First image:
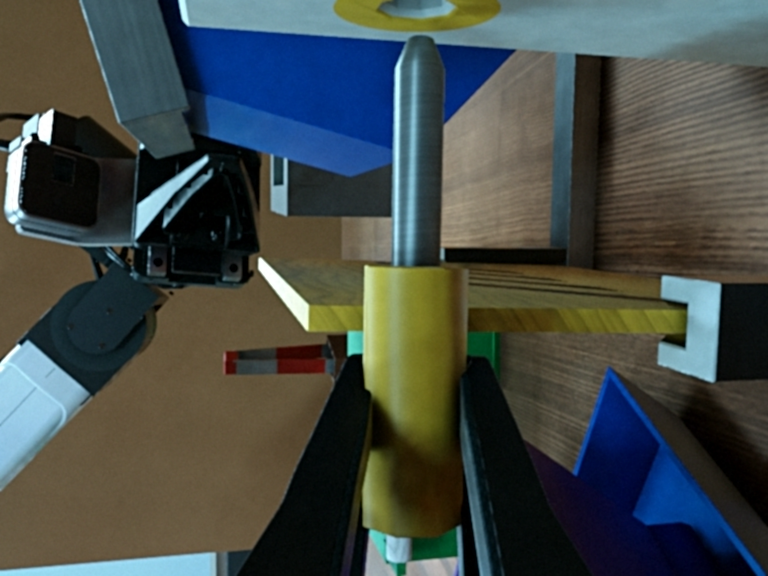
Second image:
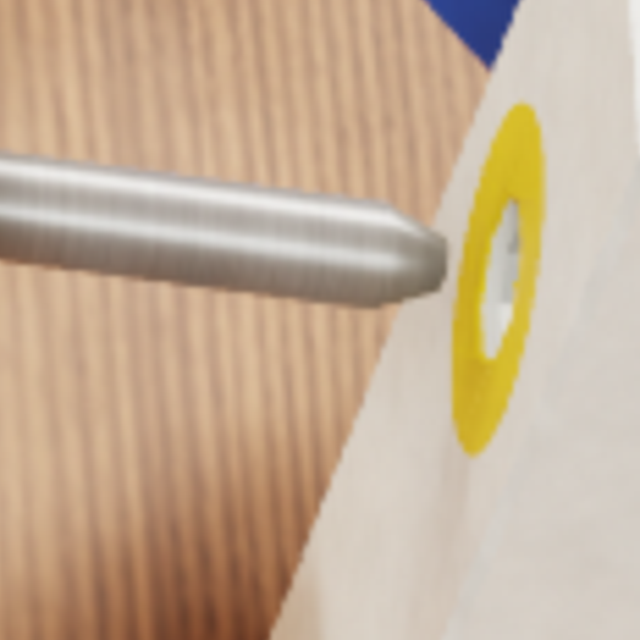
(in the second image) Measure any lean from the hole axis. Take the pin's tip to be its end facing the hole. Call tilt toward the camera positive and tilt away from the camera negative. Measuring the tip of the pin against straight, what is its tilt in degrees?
-2°
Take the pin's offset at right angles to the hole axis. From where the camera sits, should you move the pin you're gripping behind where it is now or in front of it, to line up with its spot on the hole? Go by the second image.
In front
